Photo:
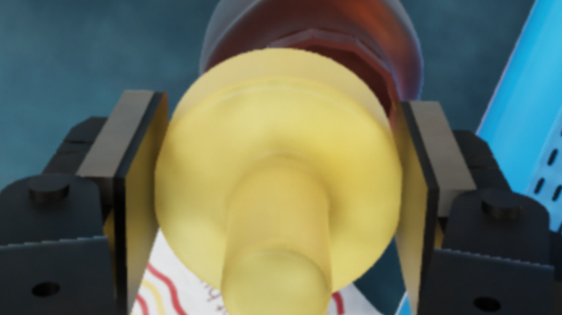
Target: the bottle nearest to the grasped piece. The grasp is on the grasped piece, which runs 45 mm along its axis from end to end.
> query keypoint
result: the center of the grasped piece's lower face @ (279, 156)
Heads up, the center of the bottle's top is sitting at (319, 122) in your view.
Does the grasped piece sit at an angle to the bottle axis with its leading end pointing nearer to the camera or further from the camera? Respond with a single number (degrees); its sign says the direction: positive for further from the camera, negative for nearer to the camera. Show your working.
If it were straight, the grasped piece would be seen about 18° from end-on
It's seen about 24° from end-on
Its rear end leans 24 - 18 = 6° further from the camera, so its leading end points nearer to the camera
Answer: -6

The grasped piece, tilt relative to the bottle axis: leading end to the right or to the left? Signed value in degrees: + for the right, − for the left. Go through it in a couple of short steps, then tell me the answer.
Leading end at (279, 156)
30 mm back along its center line: (277, 240)
If it were straight, that would be at (280, 220)
The difference has a component of 4.6 px to the left
At about 6.9 px/mm, that's 4.6 / 6.9 = 0.7 mm
Its rear end leans asin(0.7 / 30) = 1° that way, so its leading end points to the right
Answer: 1

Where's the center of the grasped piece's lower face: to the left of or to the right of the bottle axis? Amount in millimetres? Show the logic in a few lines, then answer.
Leading end at (279, 156), bottle at (319, 122)
Gap along the axis ≈ 21.8 mm
Pushed straight on, it lands at (279, 122)
Its miss has a component of 39.7 px to the left
Scale that way ≈ 4.99 px/mm
Offset = 39.7 / 4.99 = 8.0 mm
Answer: 8.0 mm left

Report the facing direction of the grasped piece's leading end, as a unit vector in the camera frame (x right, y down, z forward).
[-0.03, -0.29, 0.96]
